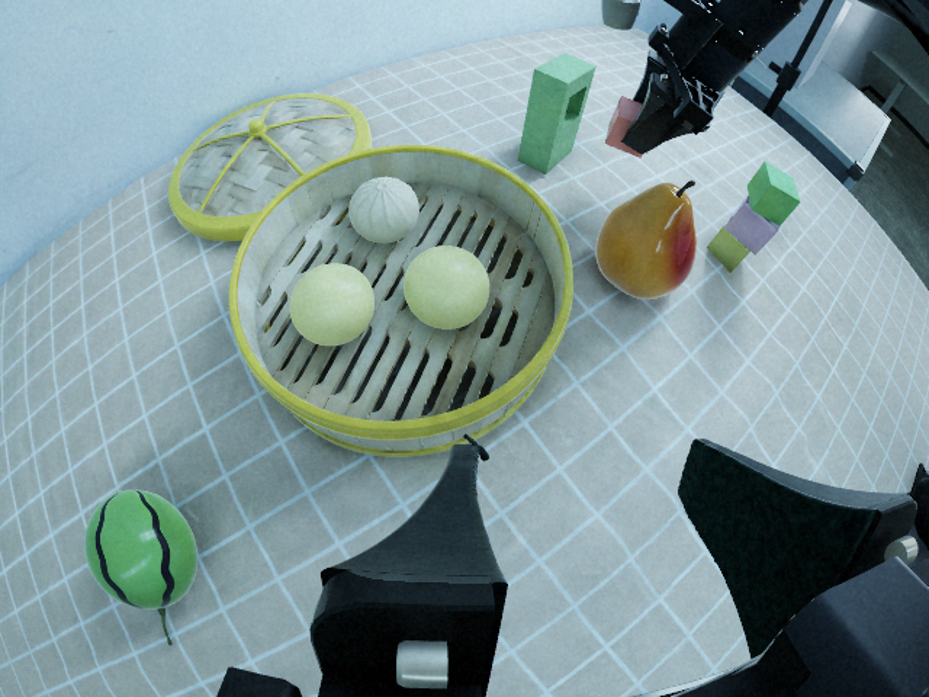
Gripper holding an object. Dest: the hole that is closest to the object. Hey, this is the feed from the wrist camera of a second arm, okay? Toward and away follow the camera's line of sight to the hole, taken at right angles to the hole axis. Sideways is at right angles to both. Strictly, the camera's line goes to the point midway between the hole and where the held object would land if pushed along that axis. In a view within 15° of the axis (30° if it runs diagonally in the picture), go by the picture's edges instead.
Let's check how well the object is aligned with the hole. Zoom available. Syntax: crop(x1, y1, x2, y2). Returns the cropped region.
crop(520, 40, 670, 190)
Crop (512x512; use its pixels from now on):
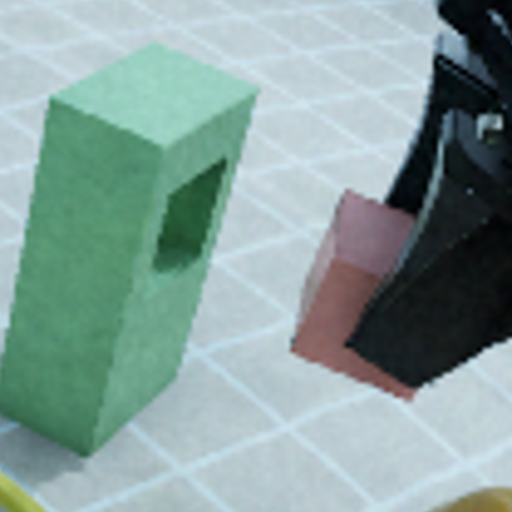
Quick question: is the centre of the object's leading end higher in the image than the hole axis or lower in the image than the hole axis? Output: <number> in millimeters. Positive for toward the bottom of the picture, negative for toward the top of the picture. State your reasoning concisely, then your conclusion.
Leading end at (316, 269), hole at (186, 227)
Gap along the axis ≈ 37.7 mm
Pushed straight in, it lands at (188, 204)
Its miss has a component of 22.1 px toward the top of the picture
Scale that way ≈ 3.61 px/mm
Offset = 22.1 / 3.61 = 6.1 mm
Answer: -6.1
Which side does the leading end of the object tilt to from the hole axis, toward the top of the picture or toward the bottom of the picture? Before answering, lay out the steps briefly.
Leading end at (316, 269)
10 mm back along its center line: (353, 284)
If it were straight, that would be at (351, 287)
The difference has a component of 4.1 px toward the top of the picture
At about 3.74 px/mm, that's 4.1 / 3.74 = 1.1 mm
Its rear end leans asin(1.1 / 10) = 6° that way, so its leading end points toward the bottom of the picture
Answer: Down
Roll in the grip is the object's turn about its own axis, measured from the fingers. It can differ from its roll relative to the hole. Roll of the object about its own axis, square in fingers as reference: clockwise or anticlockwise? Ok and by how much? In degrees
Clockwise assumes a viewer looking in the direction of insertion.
Anticlockwise, 3°
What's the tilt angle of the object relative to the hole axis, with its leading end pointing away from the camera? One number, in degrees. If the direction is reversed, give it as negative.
-18
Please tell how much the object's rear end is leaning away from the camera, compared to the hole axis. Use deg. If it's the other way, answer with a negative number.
18
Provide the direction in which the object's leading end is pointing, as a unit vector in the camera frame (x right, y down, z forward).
[-0.94, -0.34, 0.04]
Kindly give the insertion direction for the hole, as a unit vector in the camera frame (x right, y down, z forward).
[-0.79, -0.57, 0.23]
